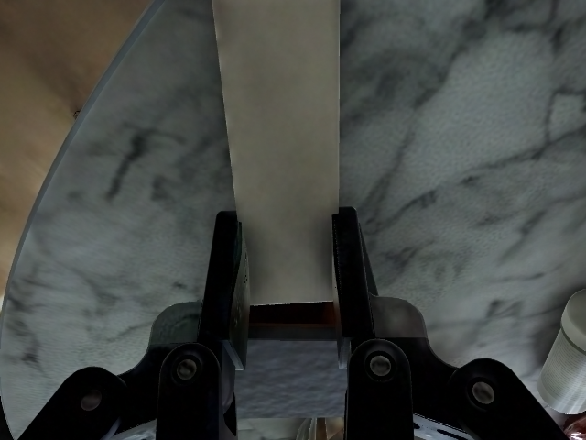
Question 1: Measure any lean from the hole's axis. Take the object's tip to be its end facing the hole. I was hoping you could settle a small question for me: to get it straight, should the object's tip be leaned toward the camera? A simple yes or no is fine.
No
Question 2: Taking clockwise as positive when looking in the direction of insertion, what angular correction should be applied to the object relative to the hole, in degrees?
-2°
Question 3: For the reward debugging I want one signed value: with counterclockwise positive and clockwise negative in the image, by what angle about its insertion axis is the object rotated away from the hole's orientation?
-2°
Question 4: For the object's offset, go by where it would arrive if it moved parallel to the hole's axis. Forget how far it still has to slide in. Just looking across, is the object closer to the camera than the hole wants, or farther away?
closer
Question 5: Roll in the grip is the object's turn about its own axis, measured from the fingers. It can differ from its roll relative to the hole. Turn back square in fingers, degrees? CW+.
+3°
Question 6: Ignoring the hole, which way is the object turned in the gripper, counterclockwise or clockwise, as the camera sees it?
It's turned counterclockwise in the gripper.
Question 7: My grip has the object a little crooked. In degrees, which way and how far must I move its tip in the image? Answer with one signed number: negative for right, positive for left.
11°
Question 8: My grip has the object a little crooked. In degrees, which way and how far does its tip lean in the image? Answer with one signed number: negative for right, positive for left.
-11°
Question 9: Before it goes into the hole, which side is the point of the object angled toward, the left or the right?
It's angled toward the right.
